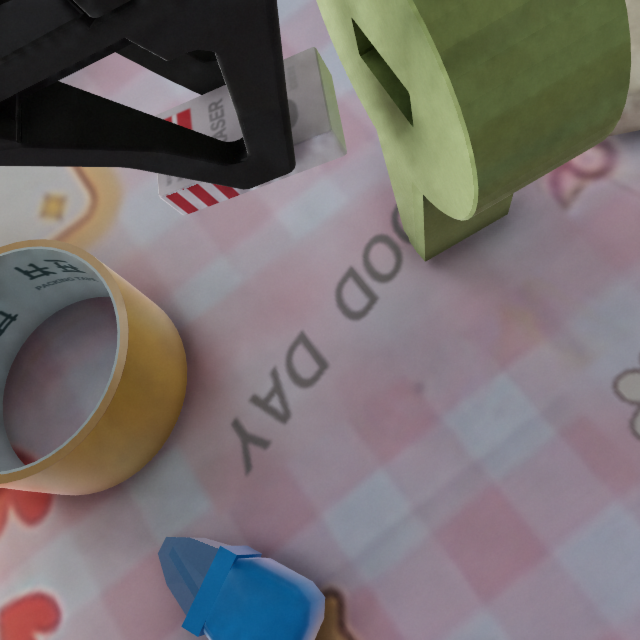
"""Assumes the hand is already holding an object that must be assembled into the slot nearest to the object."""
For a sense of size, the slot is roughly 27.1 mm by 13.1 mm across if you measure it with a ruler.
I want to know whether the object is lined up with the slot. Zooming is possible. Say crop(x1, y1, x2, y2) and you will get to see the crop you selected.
crop(220, 0, 510, 290)
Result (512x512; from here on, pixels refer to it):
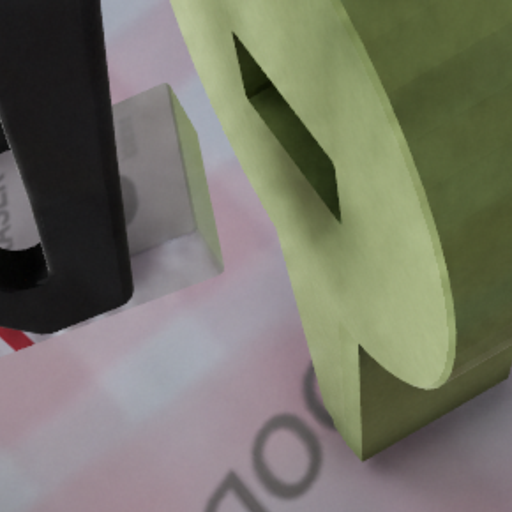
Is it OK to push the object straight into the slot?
Not yet. Tilt the object's tail end 8 deg down in the image and 20 deg toward the camera, pivoting on its leading end. Roll it 2 deg clockwise, as seen from its tail end. Then slide it straight in.
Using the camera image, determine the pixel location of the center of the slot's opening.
(287, 128)
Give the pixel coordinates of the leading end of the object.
(197, 176)
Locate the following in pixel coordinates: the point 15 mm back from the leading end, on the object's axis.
(97, 217)
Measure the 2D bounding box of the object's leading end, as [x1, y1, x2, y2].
[167, 77, 226, 274]
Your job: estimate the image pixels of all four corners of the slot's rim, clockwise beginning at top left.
(231, 28), (334, 164), (342, 227), (246, 97)
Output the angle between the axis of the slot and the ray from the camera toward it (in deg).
76
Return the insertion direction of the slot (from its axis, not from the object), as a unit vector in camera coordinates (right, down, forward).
[0.87, -0.50, -0.02]
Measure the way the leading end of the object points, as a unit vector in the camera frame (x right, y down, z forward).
[0.92, -0.27, -0.30]
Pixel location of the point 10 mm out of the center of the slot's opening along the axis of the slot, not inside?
(222, 166)
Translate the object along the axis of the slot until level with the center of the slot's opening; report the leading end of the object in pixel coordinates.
(286, 124)
